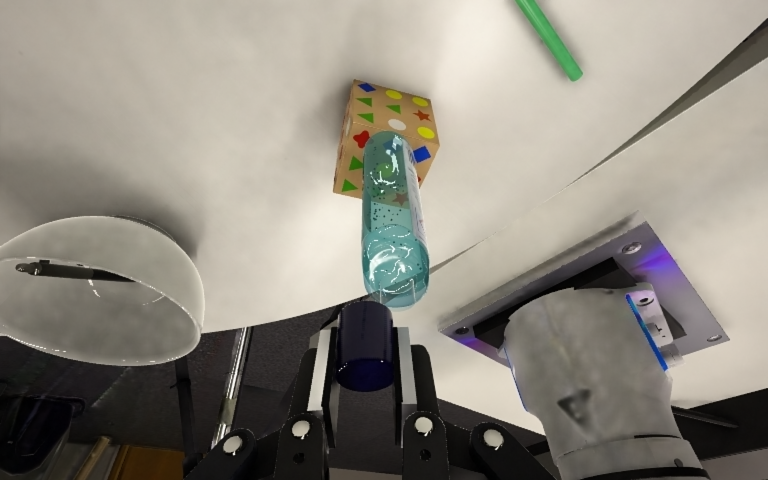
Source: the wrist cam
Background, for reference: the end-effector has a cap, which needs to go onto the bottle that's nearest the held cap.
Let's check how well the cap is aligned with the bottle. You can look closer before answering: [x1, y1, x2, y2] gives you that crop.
[290, 220, 450, 380]
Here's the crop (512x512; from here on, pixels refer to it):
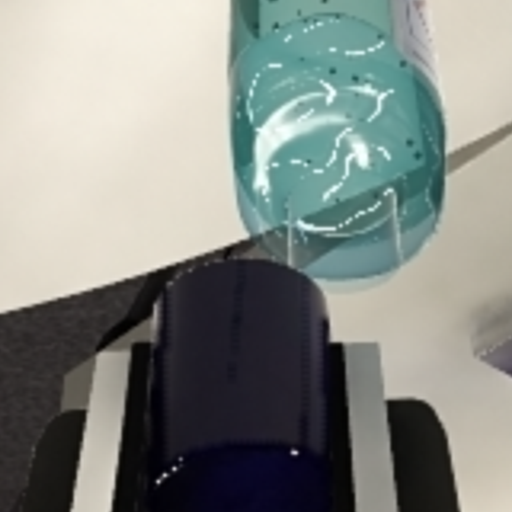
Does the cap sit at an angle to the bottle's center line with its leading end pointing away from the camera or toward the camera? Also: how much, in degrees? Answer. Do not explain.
Away, 6°
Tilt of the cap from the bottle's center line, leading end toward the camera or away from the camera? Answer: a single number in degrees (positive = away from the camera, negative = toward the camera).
6
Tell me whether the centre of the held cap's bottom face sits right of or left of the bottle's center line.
Left
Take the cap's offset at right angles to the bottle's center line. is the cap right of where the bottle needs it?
no
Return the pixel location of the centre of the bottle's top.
(338,202)
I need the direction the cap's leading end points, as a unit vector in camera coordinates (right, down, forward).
[-0.06, -0.65, 0.76]
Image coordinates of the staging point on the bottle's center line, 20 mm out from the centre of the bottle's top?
(347,330)
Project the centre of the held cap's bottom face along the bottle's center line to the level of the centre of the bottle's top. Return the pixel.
(240,204)
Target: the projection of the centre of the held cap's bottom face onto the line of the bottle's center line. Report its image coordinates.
(346,311)
